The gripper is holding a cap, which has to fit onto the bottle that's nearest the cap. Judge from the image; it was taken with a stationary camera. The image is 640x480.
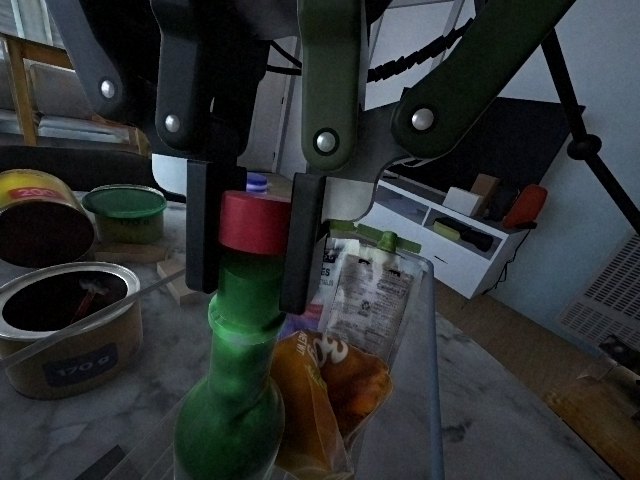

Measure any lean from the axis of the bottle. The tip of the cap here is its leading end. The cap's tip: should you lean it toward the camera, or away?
away
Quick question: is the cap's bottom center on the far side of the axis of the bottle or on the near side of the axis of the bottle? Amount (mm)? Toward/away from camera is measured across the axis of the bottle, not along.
0.1 mm to the far side
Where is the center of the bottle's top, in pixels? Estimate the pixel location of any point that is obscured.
[256, 260]
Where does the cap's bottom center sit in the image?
[261, 243]
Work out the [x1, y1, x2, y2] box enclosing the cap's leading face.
[218, 233, 300, 255]
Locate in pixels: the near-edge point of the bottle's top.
[253, 280]
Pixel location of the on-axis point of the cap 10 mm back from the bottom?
[265, 210]
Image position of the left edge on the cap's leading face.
[218, 238]
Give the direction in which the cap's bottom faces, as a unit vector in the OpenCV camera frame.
[-0.17, 0.97, 0.20]
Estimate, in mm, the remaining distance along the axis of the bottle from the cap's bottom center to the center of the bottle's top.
6.2 mm
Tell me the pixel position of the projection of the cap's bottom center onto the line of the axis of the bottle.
[259, 243]
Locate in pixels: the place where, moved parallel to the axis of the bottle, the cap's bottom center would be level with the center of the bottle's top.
[258, 260]
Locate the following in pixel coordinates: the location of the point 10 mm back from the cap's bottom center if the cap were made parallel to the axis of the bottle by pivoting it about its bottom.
[265, 212]
